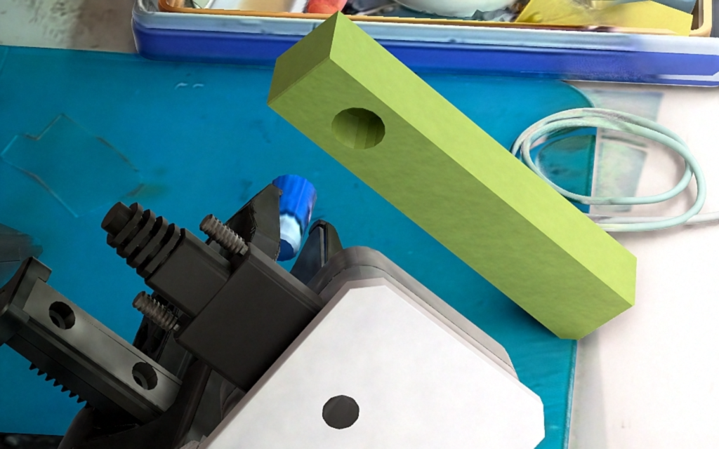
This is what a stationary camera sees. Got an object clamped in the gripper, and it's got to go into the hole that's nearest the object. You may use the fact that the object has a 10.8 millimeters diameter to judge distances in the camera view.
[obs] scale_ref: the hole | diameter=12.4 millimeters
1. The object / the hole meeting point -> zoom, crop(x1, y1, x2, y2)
crop(190, 80, 440, 330)
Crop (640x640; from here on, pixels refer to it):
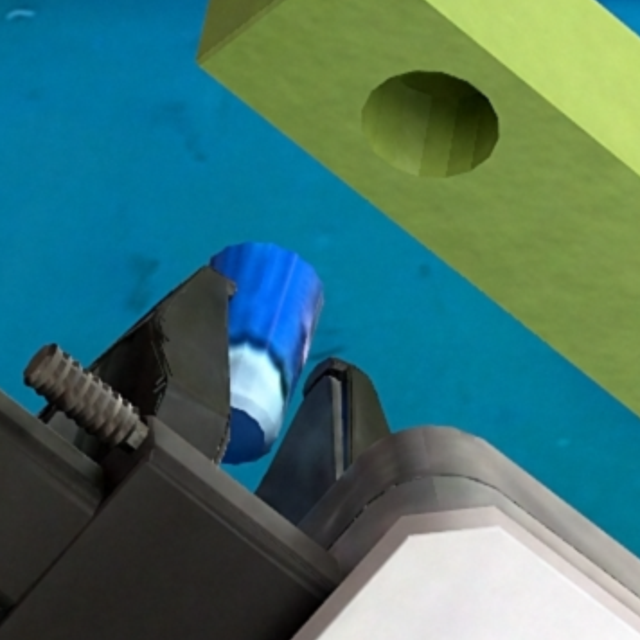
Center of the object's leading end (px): (264, 283)
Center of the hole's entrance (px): (430, 124)
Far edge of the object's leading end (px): (256, 326)
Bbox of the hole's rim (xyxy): [361, 70, 498, 177]
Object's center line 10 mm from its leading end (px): (243, 361)
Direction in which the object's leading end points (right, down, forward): [0.16, -0.69, 0.70]
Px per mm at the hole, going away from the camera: 8.5
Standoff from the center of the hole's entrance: 19.0 mm
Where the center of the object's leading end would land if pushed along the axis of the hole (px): (292, 145)
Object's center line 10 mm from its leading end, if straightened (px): (249, 359)
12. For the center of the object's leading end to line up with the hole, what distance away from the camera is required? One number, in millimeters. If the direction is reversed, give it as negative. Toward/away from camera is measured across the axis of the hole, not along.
-5.5
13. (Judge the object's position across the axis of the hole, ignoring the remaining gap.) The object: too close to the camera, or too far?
Too far
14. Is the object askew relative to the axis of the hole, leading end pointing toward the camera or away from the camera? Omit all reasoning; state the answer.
Toward
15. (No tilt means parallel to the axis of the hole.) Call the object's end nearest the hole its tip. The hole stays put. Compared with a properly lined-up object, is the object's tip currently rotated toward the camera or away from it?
The tip is rotated 3° toward the camera.
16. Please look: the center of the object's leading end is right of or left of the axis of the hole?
Left
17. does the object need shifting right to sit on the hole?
yes
